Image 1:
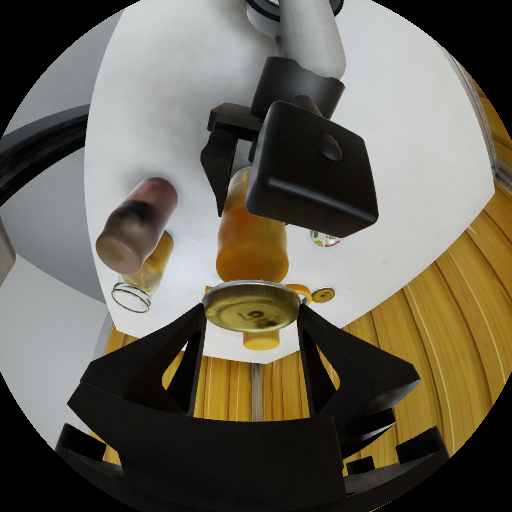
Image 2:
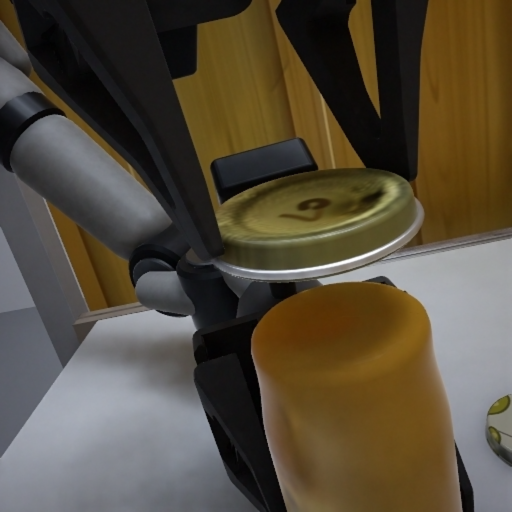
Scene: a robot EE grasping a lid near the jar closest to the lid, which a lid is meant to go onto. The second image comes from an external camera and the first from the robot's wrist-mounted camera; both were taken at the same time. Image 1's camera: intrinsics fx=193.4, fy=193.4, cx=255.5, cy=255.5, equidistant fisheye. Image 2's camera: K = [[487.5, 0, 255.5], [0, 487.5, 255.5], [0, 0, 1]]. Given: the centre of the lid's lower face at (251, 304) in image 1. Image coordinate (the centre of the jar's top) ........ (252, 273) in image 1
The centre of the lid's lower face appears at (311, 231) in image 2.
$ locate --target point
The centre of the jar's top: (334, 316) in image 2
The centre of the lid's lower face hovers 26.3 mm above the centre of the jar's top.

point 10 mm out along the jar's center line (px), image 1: (252, 285)
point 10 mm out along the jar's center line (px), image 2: (328, 285)
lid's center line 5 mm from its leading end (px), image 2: (308, 214)
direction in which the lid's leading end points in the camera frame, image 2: [0.21, 0.89, 0.41]
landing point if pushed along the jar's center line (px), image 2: (328, 314)
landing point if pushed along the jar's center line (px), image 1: (251, 271)

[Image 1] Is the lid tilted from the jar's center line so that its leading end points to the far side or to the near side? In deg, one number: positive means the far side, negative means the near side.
-4

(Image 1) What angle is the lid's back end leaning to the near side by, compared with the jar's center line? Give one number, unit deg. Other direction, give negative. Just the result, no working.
-4

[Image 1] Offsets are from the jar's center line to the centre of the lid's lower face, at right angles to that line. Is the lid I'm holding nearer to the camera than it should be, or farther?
It's nearer than it should be.

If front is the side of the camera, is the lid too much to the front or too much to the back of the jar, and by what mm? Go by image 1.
Too much to the front, 2 mm.

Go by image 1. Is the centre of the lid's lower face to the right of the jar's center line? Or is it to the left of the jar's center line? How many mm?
0 mm

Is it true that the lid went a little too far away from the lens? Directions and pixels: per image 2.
Yes
